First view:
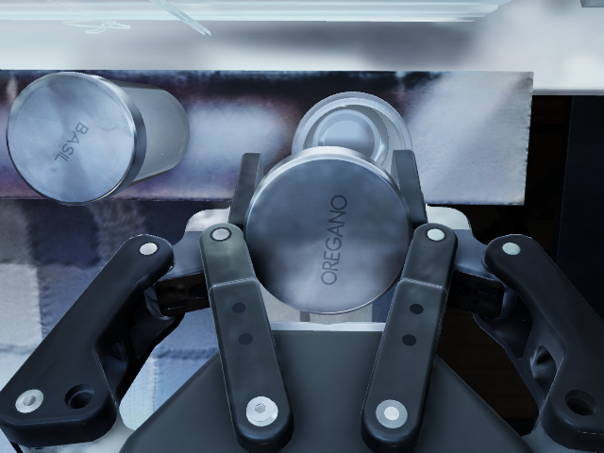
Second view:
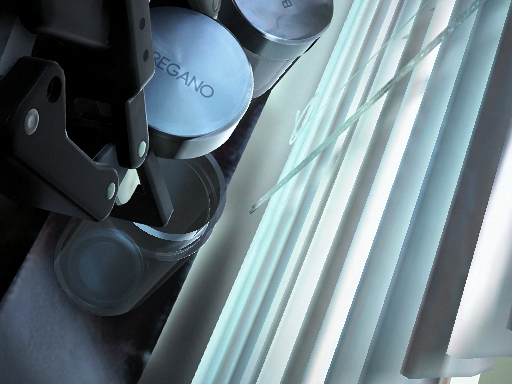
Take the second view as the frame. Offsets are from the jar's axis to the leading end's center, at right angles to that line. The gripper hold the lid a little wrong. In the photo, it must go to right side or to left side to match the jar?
Right side
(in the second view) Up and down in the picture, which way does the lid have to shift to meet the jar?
Down
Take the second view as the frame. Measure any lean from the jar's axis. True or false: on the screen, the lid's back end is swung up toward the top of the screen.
True
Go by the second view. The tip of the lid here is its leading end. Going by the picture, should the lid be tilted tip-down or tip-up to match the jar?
tip-up
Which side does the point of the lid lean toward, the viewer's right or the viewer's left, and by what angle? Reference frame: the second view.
The viewer's right, 5°
